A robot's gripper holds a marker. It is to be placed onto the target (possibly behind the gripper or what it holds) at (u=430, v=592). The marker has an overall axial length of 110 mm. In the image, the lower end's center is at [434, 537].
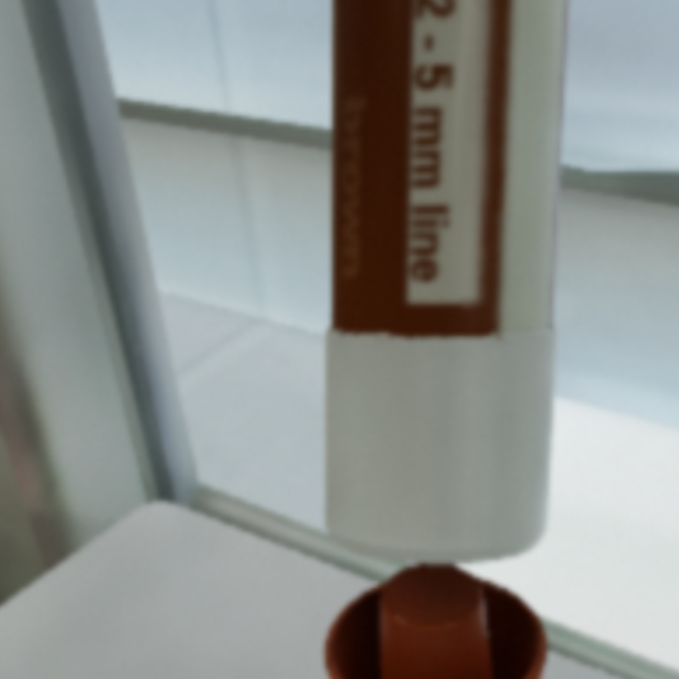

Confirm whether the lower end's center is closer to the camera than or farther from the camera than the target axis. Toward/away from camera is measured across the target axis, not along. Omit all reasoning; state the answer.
Farther
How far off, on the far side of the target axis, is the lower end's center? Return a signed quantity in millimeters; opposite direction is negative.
1.4
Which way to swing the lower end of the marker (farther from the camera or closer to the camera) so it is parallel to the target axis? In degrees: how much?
23 degrees farther
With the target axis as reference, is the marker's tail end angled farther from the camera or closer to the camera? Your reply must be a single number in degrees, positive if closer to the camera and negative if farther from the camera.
-23
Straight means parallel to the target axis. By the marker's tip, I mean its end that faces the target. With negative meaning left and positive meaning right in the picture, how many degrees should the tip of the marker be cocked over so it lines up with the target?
5°
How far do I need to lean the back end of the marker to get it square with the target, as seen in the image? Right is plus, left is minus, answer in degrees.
-5°
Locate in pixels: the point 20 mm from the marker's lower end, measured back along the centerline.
[440, 284]
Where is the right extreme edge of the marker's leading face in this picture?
[547, 538]
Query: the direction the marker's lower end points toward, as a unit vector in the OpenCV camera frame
[0.01, 0.97, 0.25]
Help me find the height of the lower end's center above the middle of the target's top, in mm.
4.6
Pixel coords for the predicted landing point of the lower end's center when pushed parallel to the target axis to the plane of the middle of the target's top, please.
[437, 581]
